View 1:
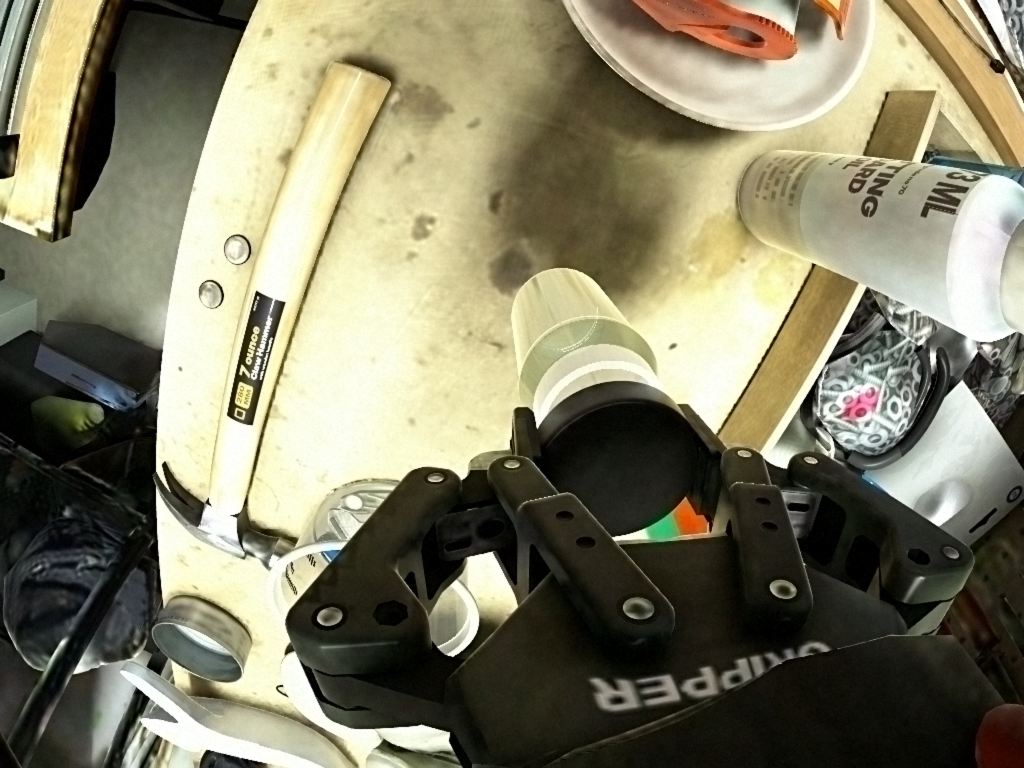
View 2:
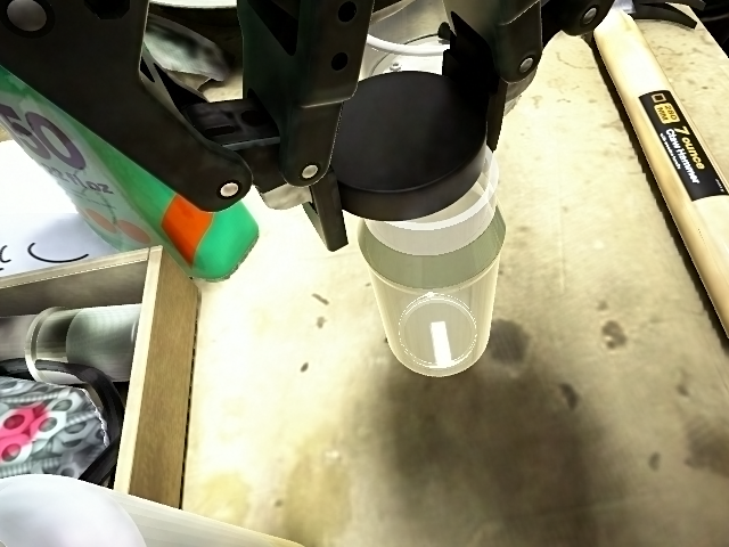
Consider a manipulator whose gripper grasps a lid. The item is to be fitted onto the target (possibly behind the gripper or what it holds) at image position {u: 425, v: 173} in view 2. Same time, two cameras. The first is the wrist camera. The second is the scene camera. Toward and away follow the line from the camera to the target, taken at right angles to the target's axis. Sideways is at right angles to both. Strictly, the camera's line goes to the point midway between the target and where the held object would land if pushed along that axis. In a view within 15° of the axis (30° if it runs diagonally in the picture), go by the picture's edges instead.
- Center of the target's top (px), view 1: [605, 423]
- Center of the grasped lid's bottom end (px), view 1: [611, 453]
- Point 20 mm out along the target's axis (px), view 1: [621, 462]
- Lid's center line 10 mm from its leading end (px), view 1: [618, 473]
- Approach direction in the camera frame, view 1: [-0.05, -0.44, 0.90]
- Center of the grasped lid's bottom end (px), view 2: [399, 155]
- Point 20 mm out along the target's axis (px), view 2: [422, 118]
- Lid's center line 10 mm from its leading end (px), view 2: [395, 129]
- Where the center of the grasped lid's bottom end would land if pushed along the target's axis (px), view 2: [399, 156]
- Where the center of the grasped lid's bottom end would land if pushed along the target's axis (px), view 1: [610, 453]

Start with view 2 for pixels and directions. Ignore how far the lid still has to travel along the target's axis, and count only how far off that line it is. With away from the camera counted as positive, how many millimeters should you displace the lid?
-8.1 mm

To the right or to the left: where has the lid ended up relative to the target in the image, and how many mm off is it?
To the left, 7.2 mm

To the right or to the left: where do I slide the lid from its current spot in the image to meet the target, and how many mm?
To the right, 7.2 mm

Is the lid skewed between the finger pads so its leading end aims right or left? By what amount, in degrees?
1° right
